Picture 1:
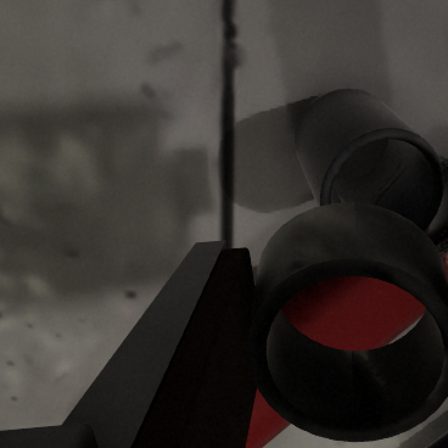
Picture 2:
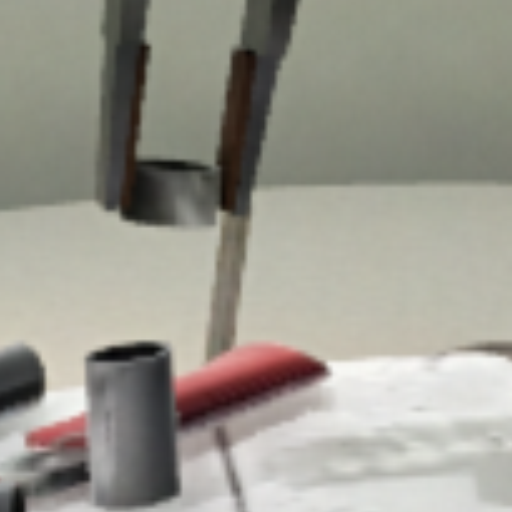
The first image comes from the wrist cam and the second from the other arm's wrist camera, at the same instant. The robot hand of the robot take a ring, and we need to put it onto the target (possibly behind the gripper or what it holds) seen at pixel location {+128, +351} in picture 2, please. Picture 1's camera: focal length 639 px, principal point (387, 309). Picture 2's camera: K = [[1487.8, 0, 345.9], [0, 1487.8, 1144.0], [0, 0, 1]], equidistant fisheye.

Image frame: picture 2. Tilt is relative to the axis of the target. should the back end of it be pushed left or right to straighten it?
left

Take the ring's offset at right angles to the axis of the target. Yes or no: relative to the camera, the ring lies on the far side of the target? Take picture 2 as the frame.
Yes

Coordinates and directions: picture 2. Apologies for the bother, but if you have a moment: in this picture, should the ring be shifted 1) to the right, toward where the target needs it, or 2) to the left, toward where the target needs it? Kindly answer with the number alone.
2

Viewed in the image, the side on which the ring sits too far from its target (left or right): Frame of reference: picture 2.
Right

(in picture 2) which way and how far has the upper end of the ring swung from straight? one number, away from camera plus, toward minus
+3°

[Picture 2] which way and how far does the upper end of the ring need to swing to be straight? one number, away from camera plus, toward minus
-3°

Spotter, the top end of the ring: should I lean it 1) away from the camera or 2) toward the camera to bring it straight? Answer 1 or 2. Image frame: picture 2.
2
